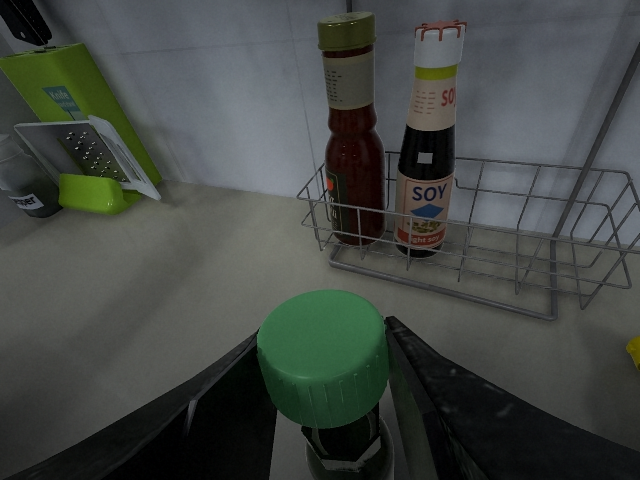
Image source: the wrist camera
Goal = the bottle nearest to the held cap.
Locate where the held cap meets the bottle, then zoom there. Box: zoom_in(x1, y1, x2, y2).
zoom_in(190, 230, 440, 480)
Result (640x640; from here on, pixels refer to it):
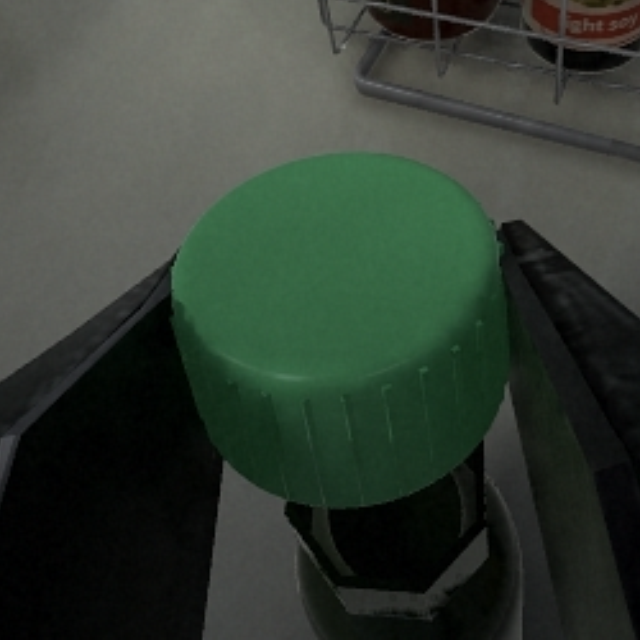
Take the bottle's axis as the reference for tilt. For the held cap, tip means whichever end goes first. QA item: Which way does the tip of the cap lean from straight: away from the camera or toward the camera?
The tip leans 15° toward the camera.
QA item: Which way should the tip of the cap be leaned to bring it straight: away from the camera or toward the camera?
The tip should be leaned 15° away from the camera.
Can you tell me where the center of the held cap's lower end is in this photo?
x=351, y=359
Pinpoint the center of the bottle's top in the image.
x=385, y=473
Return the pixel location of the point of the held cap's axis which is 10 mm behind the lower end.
x=340, y=297
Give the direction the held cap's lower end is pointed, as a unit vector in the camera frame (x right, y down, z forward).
[0.13, 0.89, 0.44]
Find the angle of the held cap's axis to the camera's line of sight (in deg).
41°
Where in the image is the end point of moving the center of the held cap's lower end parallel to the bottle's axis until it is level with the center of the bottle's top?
x=382, y=473
